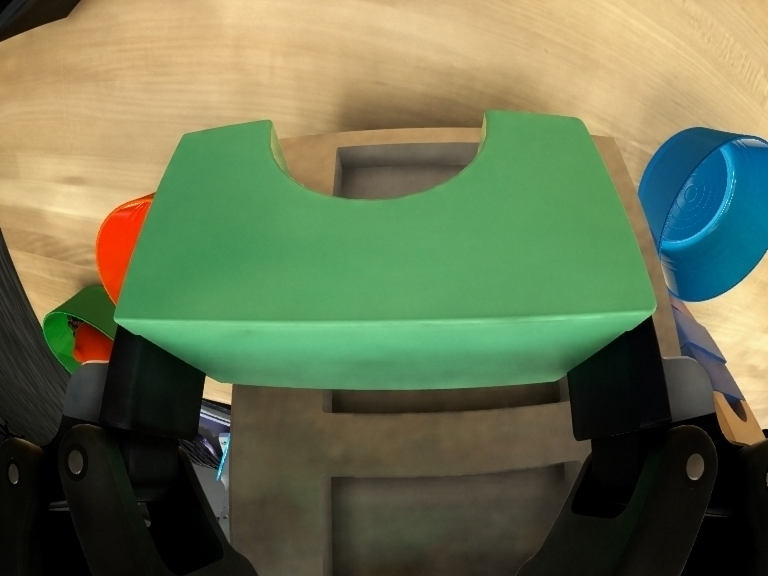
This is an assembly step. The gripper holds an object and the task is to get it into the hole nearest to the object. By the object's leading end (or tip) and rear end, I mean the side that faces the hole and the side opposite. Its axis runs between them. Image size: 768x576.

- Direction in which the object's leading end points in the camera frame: [0.06, 0.45, 0.89]
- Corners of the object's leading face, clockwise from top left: [245, 239], [533, 231], [560, 382], [219, 384]
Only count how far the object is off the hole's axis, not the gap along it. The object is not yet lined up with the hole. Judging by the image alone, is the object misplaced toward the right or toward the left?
Toward the left
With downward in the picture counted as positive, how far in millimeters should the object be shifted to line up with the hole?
+2.3 mm
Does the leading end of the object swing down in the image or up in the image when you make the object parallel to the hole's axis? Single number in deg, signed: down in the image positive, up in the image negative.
-5
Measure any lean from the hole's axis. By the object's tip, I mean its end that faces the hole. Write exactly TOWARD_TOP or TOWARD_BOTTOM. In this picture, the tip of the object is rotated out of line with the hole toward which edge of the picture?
TOWARD_BOTTOM
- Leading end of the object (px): [386, 304]
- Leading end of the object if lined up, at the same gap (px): [466, 312]
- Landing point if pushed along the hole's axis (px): [392, 337]
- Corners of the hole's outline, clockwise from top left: [326, 283], [560, 276], [578, 400], [321, 413]
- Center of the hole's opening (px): [452, 343]
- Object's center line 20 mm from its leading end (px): [379, 258]
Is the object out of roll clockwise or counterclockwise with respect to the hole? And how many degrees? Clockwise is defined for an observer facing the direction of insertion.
Clockwise, 1°
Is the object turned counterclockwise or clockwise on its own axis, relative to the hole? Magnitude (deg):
Clockwise, 1°
